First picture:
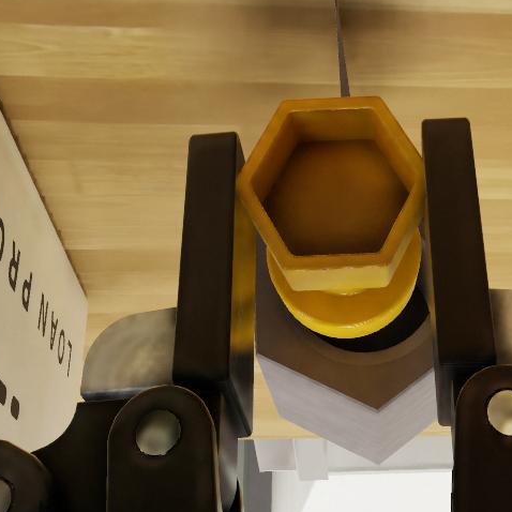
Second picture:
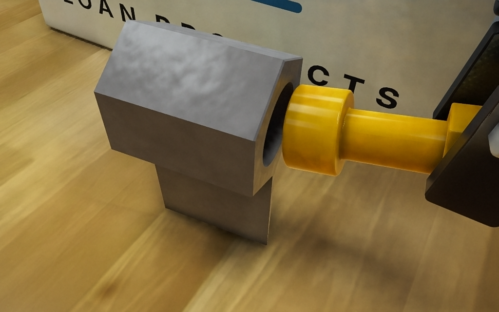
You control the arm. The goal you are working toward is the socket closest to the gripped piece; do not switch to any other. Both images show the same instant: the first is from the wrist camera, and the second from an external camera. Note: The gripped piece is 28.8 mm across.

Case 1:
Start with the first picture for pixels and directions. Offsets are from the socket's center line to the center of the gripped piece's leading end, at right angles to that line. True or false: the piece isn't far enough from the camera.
False
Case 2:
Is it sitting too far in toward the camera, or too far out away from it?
Too far out away from it
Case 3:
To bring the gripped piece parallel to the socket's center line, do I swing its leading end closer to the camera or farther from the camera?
Closer
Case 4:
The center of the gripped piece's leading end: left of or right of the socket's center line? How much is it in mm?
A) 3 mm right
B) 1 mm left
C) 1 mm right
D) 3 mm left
D
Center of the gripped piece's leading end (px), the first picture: (346, 264)
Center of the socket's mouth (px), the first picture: (364, 278)
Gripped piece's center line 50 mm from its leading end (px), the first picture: (337, 205)
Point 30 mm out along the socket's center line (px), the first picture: (361, 221)
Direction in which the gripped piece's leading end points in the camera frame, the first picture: [0.01, 0.41, 0.91]
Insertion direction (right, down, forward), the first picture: [0.02, 0.56, 0.83]
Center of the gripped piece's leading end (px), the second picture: (295, 126)
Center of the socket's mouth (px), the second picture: (278, 125)
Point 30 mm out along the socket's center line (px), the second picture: (366, 151)
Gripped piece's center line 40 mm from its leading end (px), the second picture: (417, 144)
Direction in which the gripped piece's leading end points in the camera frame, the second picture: [-0.92, -0.17, 0.36]
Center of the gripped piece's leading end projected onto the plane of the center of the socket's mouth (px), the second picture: (281, 122)
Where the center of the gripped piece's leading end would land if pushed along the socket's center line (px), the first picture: (346, 272)
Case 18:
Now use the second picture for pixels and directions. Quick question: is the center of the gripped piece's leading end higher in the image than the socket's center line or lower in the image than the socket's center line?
Higher
